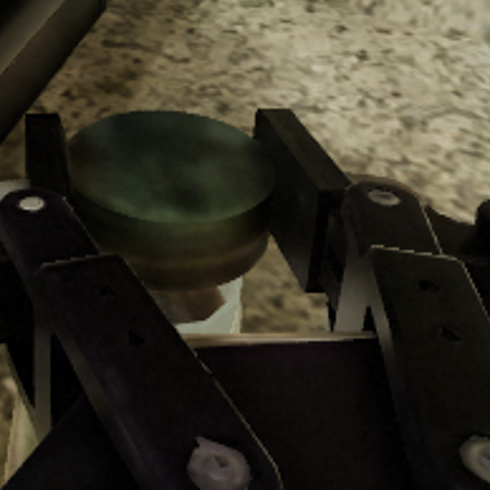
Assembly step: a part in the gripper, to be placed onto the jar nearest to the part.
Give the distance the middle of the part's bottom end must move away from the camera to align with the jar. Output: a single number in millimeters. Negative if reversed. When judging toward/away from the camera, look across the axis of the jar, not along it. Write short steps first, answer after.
Lower end at (161, 221), jar at (152, 258)
Gap along the axis ≈ 8.9 mm
Pushed straight on, it lands at (155, 251)
Its miss has a component of 7.1 px farther from the camera
Scale that way ≈ 3.3 px/mm
Offset = 7.1 / 3.3 = 2.2 mm
Answer: -2.2
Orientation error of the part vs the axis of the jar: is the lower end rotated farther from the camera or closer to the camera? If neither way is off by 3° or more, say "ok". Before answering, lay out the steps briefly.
If it were straight, the part would be seen about 47° from end-on
It's seen about 55° from end-on
Its tail end leans 55 - 47 = 8° farther from the camera, so its lower end points closer to the camera
Answer: closer
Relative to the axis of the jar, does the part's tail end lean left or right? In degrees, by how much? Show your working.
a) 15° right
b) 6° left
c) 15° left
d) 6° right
Lower end at (161, 221)
10 mm back along its center line: (163, 181)
If it were straight, that would be at (168, 186)
The difference has a component of 5.1 px left
At about 4.92 px/mm, that's 5.1 / 4.92 = 1.0 mm
Its tail end leans asin(1.0 / 10) = 6° that way, so its lower end points right
Answer: b
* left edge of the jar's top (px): (66, 237)
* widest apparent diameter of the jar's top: 182 px
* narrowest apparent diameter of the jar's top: 129 px
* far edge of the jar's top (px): (164, 200)
